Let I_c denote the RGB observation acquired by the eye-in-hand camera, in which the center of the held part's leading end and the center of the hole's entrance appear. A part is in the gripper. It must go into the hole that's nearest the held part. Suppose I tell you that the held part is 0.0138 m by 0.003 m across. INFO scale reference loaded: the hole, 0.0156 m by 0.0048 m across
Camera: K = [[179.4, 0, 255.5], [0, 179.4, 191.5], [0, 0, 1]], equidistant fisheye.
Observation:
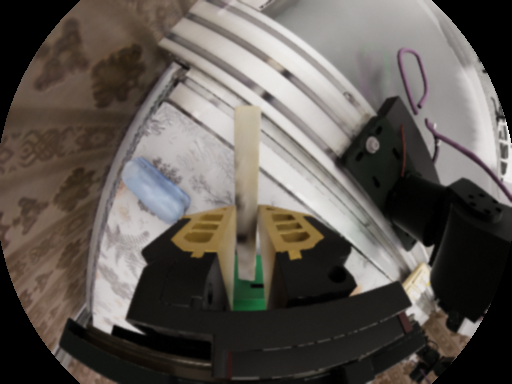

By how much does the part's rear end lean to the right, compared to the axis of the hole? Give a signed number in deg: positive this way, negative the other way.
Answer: -0.5

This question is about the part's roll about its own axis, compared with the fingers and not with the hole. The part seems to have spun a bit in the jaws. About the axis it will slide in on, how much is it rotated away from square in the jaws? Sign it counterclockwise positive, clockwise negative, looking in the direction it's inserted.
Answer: -10.0°

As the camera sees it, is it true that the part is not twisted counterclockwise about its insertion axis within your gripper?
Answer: Yes

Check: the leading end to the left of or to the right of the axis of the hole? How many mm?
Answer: left, 12.5 mm

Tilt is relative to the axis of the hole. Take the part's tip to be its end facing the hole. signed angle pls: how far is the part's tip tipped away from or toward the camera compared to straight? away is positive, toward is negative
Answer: +8.4°
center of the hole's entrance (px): (260, 285)
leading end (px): (246, 279)
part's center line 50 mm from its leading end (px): (246, 234)
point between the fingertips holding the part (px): (246, 213)
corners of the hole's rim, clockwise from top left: (251, 283), (269, 283), (270, 287), (252, 287)
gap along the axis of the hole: 7.4 mm
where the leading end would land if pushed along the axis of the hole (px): (246, 284)
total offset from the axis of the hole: 12.5 mm
